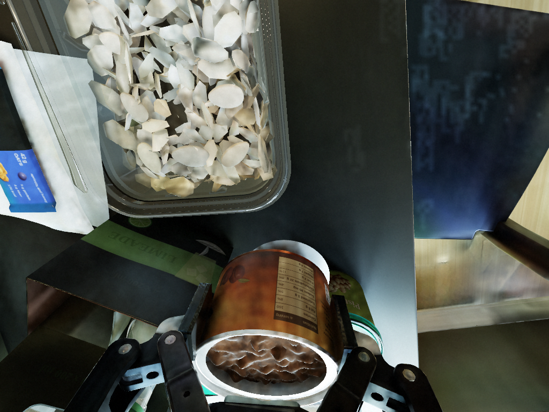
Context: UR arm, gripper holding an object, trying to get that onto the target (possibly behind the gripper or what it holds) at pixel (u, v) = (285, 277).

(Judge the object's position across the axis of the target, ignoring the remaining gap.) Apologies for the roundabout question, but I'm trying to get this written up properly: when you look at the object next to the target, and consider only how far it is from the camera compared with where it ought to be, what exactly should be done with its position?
Move it closer to the camera
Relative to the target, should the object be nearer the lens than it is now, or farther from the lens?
Nearer
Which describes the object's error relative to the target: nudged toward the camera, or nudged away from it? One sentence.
It's nudged away from the camera.
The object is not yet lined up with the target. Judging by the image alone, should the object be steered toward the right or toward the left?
Toward the right
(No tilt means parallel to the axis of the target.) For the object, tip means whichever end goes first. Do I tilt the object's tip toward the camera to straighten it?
No.
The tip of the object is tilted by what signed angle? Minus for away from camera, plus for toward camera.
+8°
